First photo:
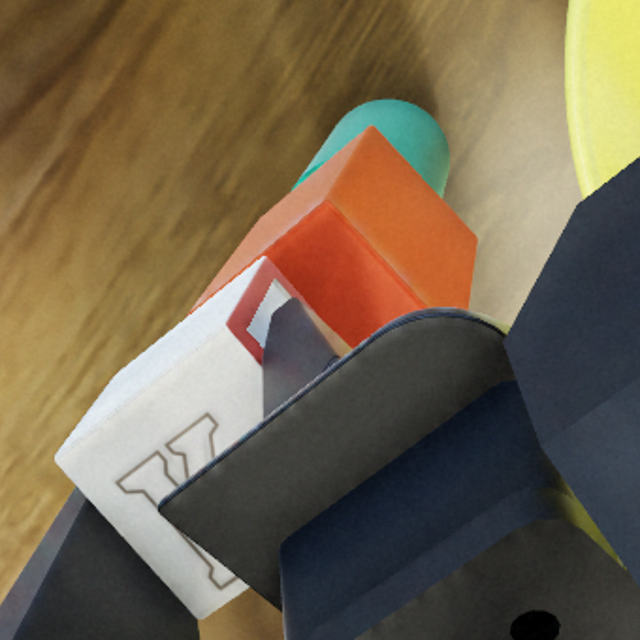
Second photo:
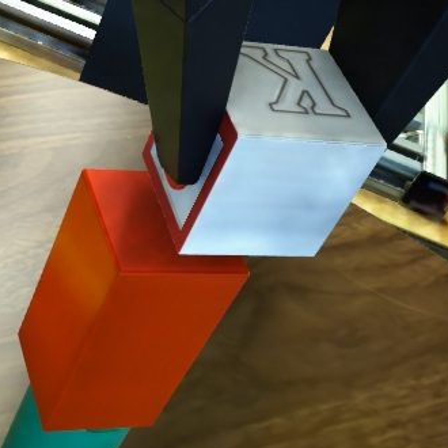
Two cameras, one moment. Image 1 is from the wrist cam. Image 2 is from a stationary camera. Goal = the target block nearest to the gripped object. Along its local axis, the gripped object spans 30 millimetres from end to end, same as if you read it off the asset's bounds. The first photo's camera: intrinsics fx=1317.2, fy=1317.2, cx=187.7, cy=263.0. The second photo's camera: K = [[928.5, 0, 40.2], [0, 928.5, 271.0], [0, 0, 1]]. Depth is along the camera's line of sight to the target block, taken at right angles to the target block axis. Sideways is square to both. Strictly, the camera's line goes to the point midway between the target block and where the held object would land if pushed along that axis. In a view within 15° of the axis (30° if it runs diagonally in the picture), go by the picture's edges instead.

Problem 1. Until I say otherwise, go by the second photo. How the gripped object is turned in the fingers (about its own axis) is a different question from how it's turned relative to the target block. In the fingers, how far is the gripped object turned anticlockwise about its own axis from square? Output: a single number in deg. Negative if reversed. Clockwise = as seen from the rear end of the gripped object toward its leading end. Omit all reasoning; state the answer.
-1
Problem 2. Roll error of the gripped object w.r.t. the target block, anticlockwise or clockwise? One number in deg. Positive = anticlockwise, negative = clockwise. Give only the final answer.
-1
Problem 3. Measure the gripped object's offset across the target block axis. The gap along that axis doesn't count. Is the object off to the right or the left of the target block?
It's off to the right.
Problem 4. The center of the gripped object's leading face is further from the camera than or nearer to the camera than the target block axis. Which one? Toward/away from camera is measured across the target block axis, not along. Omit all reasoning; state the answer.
Further
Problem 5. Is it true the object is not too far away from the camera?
No
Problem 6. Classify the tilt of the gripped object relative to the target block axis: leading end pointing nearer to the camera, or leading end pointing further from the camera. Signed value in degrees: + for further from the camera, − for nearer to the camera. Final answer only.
0
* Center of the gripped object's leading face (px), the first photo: (253, 389)
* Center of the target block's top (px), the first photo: (319, 336)
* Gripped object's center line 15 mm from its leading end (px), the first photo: (233, 430)
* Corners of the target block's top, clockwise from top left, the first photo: (180, 320), (326, 196), (465, 352), (312, 467)
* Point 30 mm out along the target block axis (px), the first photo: (281, 414)
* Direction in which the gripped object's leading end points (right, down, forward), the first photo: [0.22, -0.28, 0.93]
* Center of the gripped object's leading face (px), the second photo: (225, 205)
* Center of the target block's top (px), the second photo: (165, 218)
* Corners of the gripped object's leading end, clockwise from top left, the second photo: (140, 154), (266, 160), (314, 258), (178, 256)
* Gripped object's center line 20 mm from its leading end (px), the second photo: (265, 131)
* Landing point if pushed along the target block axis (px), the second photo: (215, 222)
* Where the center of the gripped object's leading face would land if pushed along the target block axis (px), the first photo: (260, 376)
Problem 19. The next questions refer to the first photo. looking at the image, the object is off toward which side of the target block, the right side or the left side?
the left side
